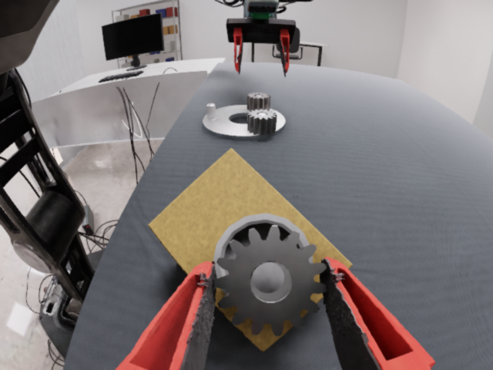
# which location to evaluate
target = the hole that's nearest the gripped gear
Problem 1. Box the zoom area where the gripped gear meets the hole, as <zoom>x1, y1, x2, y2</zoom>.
<zoom>170, 180, 350, 360</zoom>
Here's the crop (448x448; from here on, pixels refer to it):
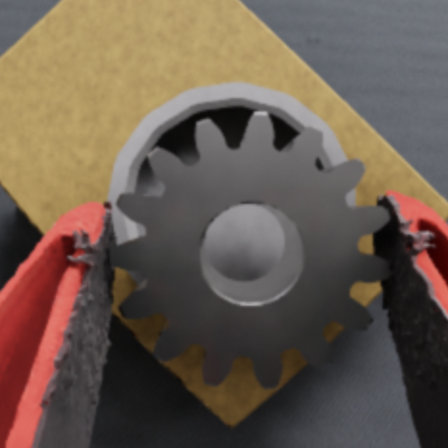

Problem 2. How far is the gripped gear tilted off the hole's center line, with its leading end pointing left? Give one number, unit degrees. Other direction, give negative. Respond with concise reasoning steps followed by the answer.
Leading end at (244,242)
20 mm back along its center line: (250,250)
If it were straight, that would be at (247,253)
The difference has a component of 3.0 px right
At about 6.51 px/mm, that's 3.0 / 6.51 = 0.5 mm
Its back end leans asin(0.5 / 20) = 1° that way, so its leading end points left
=> +1

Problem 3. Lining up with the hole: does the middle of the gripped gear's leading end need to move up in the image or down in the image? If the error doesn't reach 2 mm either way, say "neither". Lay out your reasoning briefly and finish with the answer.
Leading end at (244,242), hole at (232,205)
Gap along the axis ≈ 7.7 mm
Pushed straight in, it lands at (243,239)
Its miss has a component of 33.5 px down in the image
Scale that way ≈ 4.89 px/mm
Offset = 33.5 / 4.89 = 6.9 mm
=> up

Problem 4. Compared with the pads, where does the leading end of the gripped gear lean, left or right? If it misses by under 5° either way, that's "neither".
neither

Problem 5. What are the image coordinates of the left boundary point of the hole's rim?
(122,205)

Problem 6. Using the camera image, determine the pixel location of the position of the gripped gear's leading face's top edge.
(243,131)

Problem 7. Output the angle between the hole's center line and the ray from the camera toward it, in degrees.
2°

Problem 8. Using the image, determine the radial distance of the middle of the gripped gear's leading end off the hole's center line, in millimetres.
7.2 mm
